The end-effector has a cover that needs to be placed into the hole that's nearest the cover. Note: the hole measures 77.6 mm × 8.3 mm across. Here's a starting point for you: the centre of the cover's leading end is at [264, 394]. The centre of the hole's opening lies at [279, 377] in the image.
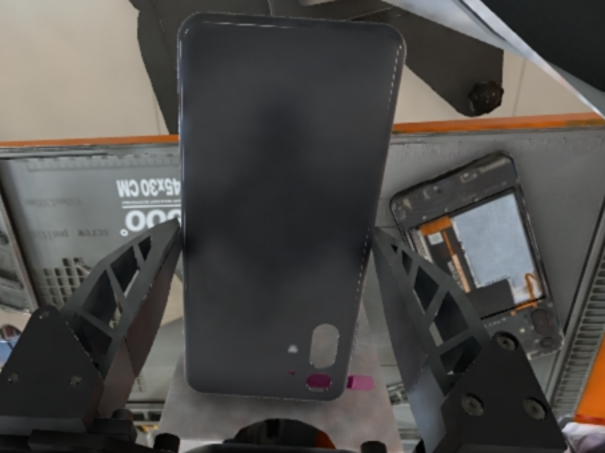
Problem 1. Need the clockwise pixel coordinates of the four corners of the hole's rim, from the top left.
[205, 366], [354, 376], [356, 388], [203, 378]
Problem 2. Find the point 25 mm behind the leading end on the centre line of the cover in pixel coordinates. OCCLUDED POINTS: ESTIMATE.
[267, 354]
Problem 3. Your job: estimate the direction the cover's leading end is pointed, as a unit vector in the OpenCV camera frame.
[-0.06, 0.91, 0.41]
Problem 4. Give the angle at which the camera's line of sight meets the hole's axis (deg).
45
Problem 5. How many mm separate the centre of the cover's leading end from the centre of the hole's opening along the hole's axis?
2 mm
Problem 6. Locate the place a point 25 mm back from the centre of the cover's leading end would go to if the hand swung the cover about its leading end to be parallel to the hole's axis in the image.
[267, 355]
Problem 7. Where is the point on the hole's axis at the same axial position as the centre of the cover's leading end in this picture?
[280, 374]
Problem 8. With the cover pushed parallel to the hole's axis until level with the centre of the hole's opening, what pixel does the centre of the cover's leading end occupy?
[264, 398]
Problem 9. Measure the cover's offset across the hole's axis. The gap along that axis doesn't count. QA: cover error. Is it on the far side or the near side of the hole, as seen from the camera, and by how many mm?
Near side, 14 mm
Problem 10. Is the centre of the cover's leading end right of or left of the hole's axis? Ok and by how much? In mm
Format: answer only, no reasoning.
7 mm left
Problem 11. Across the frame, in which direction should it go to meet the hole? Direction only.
right
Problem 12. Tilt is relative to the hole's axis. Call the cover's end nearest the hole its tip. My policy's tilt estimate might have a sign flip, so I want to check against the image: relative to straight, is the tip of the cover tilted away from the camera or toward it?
The tip is tilted toward the camera.
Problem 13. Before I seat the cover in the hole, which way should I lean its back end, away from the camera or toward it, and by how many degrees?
Toward the camera, by 2 degrees.
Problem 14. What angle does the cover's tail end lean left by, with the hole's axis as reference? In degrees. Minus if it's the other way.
0
